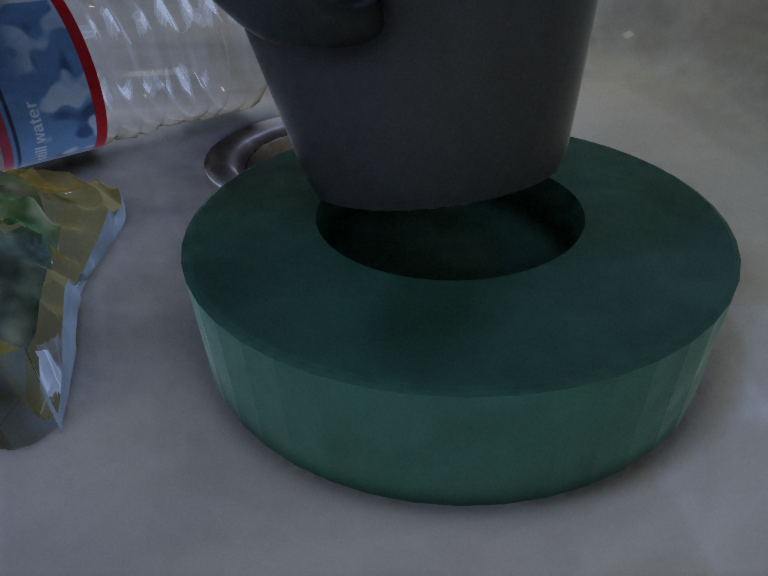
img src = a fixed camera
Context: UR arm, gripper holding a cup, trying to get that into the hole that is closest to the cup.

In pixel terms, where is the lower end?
[434, 174]
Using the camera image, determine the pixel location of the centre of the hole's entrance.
[447, 206]
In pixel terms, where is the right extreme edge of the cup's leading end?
[560, 161]
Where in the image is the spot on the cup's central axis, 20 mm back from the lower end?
[426, 85]
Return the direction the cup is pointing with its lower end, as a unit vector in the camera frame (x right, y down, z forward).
[0.13, 0.89, 0.43]
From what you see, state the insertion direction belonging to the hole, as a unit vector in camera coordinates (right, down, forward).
[0.04, 0.82, 0.57]
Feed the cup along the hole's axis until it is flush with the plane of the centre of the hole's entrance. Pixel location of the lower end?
[434, 203]
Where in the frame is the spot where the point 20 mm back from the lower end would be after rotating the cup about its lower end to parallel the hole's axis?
[436, 87]
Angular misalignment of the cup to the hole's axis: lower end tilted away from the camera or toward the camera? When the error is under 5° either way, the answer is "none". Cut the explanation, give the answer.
toward
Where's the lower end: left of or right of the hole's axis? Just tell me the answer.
left
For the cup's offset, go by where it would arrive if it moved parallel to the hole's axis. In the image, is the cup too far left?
Yes
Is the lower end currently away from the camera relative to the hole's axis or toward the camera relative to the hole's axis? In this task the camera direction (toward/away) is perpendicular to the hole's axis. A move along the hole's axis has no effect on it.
away
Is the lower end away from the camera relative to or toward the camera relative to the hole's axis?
away
